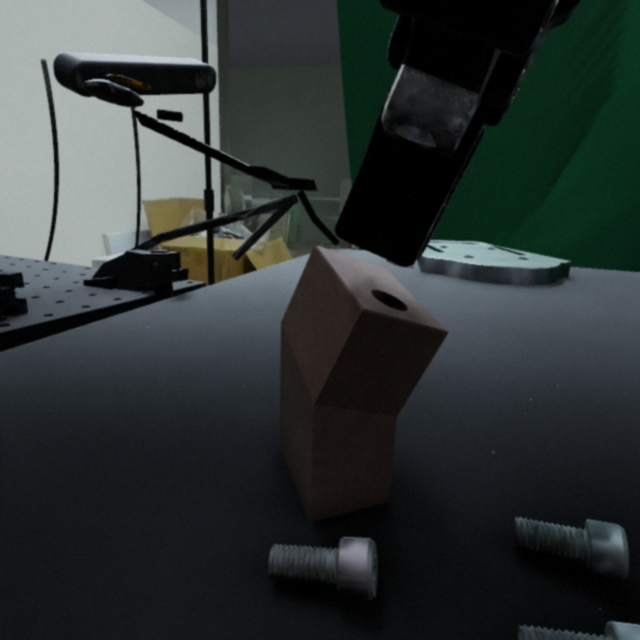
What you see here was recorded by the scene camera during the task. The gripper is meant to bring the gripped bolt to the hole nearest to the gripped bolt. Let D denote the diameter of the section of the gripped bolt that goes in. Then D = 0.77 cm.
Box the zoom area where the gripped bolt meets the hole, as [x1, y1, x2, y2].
[330, 220, 430, 320]
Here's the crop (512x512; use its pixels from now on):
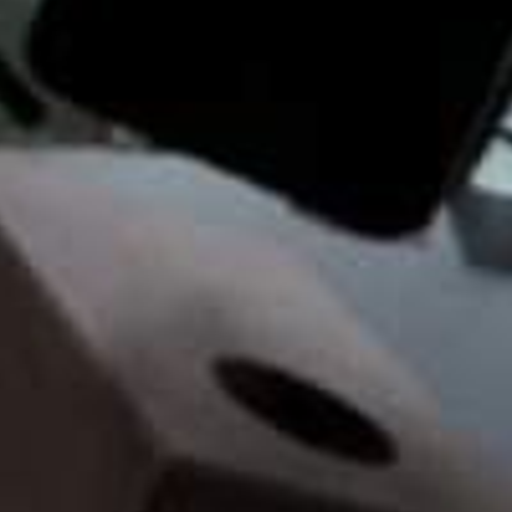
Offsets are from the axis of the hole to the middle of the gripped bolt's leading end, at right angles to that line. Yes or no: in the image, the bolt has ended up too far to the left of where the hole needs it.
Yes
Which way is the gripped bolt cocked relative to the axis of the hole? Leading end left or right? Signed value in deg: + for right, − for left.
+10.5
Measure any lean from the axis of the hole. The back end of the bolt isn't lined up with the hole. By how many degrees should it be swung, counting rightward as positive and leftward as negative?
+10.5°
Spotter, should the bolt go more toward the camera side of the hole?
Yes
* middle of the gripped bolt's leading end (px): (358, 224)
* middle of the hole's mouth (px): (304, 409)
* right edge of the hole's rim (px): (398, 458)
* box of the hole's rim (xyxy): [210, 356, 398, 465]
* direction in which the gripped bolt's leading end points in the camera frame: [-0.23, 0.91, 0.33]
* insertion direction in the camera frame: [-0.39, 0.84, 0.38]
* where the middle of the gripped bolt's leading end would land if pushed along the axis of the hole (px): (277, 378)
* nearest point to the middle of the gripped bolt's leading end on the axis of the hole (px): (388, 252)
